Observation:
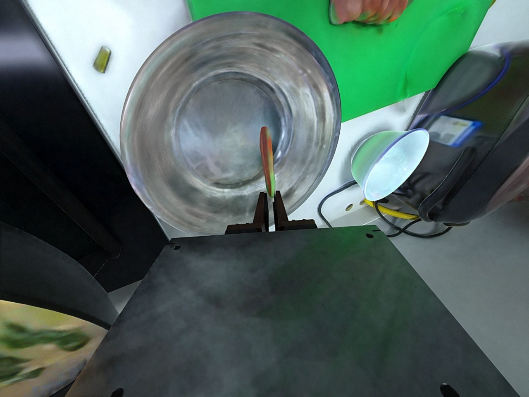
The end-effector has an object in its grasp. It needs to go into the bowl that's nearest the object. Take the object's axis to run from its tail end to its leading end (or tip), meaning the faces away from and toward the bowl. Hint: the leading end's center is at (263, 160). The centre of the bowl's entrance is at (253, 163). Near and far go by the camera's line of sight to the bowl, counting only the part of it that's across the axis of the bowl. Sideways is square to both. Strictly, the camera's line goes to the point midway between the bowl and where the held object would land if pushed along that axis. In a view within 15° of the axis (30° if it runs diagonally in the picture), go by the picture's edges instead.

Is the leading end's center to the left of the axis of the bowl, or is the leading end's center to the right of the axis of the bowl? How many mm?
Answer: Right, 9.2 mm

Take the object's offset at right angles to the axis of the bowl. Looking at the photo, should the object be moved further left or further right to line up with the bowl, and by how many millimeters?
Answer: Further left, 9.2 mm

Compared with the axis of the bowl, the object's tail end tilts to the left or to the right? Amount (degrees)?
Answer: Left, 9.2 degrees

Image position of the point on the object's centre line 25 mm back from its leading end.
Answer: (271, 174)

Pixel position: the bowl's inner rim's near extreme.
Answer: (161, 67)

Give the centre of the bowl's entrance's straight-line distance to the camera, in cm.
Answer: 18.9 cm

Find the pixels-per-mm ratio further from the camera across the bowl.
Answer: 0.8

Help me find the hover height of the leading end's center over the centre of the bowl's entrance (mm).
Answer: 5.1 mm

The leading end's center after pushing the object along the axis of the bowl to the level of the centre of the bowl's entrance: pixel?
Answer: (261, 158)
